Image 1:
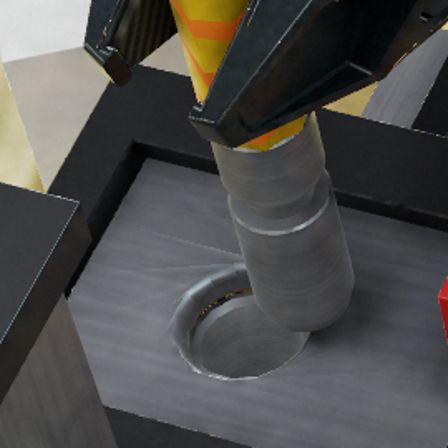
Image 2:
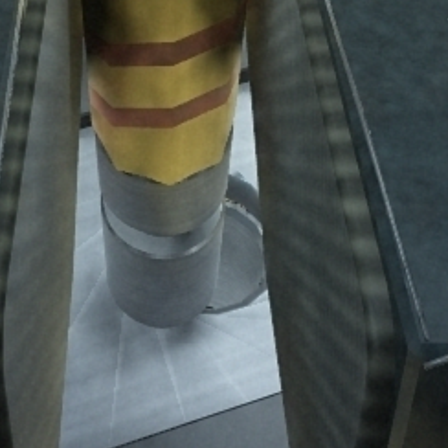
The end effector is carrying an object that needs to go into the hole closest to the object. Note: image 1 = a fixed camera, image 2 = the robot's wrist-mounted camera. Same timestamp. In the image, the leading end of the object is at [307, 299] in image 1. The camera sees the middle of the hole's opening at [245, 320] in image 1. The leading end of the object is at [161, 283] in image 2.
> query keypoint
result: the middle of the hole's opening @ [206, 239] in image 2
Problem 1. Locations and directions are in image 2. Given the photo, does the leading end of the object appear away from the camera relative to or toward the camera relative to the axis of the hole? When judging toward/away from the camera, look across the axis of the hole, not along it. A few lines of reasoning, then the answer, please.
Image 2: bottom at [161, 283], hole at [206, 239]
Image 1: bottom at [307, 299], hole at [245, 320]
Let g be the gap along the axis, d the offset away from image 2's camera, and s the offset to the right in image 2
s ≈ -4.9 mm
In image 2 it looks -5.0 mm out along the axis: 0.42 g + 0.91 d + 0.04 s = -5.0
In image 1 it looks 0.4 mm out along the axis: 0.61 g - 0.43 d + 0.66 s = 0.4
Solving: g = 1.7 mm, d = -6.1 mm
Answer: Toward

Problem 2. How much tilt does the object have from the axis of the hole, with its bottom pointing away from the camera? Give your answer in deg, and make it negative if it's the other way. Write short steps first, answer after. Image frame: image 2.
If it were straight, the object would be seen about 23° from end-on
It's seen about 22° from end-on
Its top leans 23 - 22 = 1° toward the camera, so its bottom points away from the camera
Answer: 1

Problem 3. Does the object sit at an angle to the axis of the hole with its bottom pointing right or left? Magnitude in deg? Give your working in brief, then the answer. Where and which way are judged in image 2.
Bottom at [161, 283]
30 mm back along its center line: [163, 147]
If it were straight, that would be at [159, 146]
The difference has a component of 4.1 px right
At about 11.22 px/mm, that's 4.1 / 11.22 = 0.4 mm
Its top leans asin(0.4 / 30) = 1° that way, so its bottom points left
Answer: Left, 1 degree
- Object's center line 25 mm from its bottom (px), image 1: [272, 165]
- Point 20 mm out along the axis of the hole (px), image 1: [216, 217]
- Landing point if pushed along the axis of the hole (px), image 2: [162, 289]
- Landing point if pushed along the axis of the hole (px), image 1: [309, 307]

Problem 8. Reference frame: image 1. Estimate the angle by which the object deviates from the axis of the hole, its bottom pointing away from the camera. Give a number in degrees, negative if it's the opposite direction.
-1
